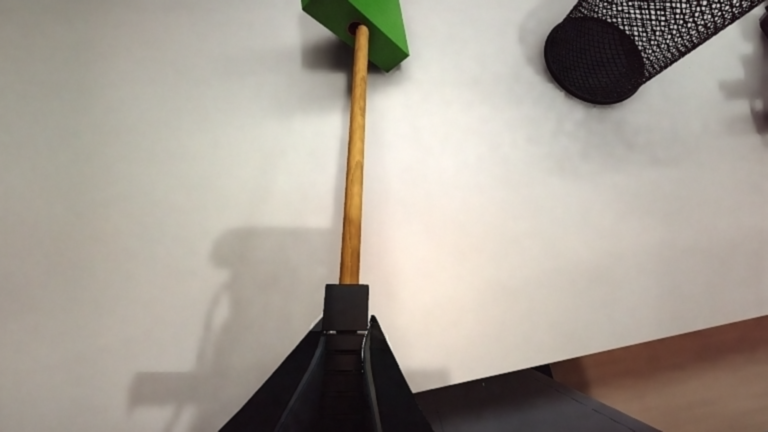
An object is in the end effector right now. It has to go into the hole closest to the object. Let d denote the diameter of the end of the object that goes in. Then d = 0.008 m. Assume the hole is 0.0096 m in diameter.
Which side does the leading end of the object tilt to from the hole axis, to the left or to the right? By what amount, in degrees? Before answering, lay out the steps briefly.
Leading end at x=362, y=30
50 mm back along its center line: x=359, y=90
If it were straight, that would be at x=372, y=100
The difference has a component of 11.8 px to the left
At about 1.76 px/mm, that's 11.8 / 1.76 = 6.7 mm
Its back end leans asin(6.7 / 50) = 8° that way, so its leading end points to the right
So: Right, 8 deg
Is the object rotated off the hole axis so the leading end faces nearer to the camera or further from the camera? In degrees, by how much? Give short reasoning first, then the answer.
Leading end at x=362, y=30
50 mm back along its center line: x=359, y=90
If it were straight, that would be at x=372, y=100
The difference has a component of 10.6 px nearer to the camera
At about 1.17 px/mm, that's 10.6 / 1.17 = 9.1 mm
Its back end leans asin(9.1 / 50) = 10° that way, so its leading end points further from the camera
So: Further, 10 deg
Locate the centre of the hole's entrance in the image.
x=355, y=28
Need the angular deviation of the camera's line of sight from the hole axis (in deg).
42 deg
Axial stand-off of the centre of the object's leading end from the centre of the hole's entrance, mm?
1.5 mm
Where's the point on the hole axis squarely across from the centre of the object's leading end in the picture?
x=356, y=30
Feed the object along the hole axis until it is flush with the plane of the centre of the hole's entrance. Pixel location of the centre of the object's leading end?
x=362, y=28
